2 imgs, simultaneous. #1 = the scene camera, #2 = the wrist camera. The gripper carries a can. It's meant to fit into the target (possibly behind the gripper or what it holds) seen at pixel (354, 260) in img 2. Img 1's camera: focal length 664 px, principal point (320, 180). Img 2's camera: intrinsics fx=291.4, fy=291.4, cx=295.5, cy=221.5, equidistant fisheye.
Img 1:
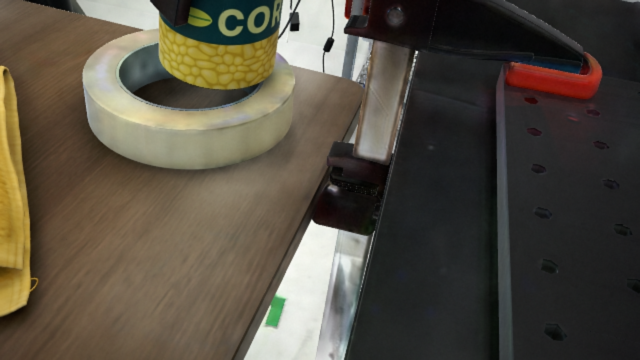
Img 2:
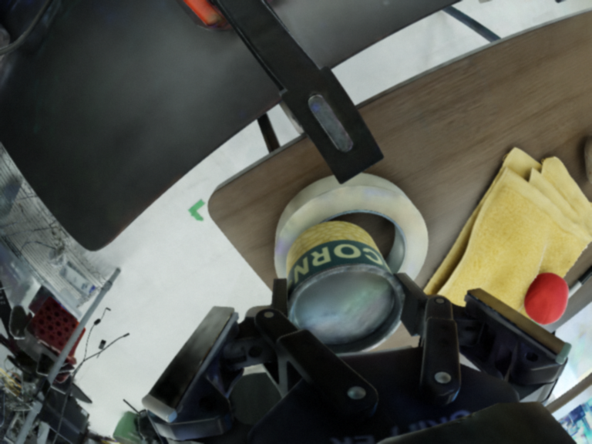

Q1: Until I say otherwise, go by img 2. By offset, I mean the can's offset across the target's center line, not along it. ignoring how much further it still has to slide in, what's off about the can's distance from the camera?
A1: it's too close
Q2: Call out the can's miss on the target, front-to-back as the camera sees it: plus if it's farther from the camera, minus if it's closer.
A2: -6 mm
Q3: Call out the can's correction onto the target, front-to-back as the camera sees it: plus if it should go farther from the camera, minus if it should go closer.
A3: +6 mm
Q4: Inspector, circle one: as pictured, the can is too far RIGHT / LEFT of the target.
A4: Left
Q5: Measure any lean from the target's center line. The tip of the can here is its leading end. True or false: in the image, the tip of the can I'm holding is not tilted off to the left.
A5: False
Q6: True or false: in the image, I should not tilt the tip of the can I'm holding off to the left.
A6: True
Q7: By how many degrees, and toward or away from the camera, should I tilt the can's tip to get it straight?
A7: 4 degrees, toward the camera.
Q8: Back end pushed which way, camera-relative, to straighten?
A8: Away from the camera.
